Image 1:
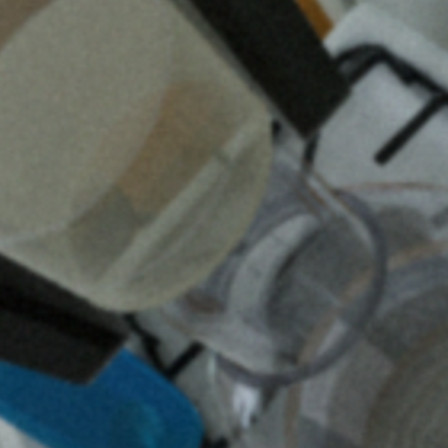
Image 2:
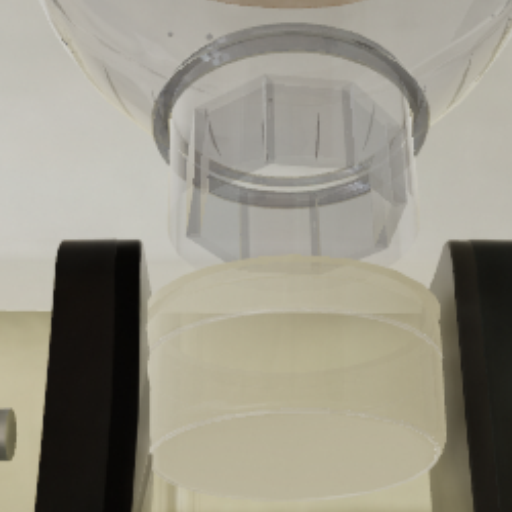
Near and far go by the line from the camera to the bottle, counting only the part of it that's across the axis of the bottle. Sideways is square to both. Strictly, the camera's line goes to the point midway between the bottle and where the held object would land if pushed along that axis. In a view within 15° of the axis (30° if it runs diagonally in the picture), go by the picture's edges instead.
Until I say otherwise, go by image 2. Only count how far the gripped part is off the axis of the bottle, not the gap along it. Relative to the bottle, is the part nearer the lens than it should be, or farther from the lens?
Nearer
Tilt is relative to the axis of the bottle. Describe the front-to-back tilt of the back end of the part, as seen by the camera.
Leaning away from the camera
